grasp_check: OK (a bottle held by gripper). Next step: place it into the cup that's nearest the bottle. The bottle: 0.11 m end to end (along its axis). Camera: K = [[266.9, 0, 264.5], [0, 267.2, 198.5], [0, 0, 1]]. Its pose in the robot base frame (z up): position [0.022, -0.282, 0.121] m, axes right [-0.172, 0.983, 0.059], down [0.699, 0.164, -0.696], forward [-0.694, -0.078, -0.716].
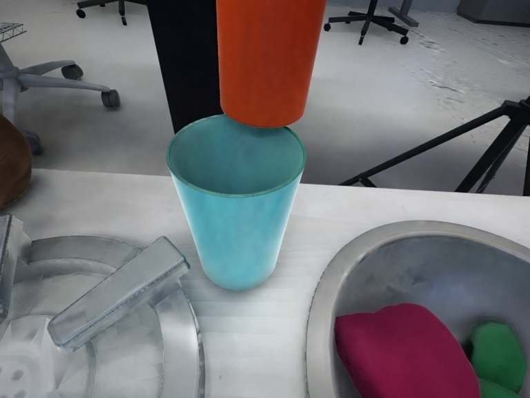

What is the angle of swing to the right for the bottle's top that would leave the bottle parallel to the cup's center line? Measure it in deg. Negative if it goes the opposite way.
-1.3
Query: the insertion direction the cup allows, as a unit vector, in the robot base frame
[0.00, 0.00, -1.00]
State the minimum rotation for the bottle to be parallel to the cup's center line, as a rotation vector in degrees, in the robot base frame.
[1, 1, 0]
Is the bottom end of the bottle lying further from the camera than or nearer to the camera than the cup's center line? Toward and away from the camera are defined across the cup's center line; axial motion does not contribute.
further
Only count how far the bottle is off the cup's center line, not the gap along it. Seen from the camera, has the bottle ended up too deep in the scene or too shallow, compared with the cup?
Too deep
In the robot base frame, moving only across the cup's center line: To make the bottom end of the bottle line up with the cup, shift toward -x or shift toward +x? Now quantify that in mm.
+x, 26.6 mm
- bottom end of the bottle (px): (262, 107)
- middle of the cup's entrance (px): (237, 147)
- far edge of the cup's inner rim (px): (240, 114)
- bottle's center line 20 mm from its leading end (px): (266, 54)
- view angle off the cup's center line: 54.9°
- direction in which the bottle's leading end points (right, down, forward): [-0.08, 0.70, 0.70]
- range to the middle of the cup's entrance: 9.3 cm
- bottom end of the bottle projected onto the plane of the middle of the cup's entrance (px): (262, 112)
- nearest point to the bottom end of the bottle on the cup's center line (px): (237, 142)
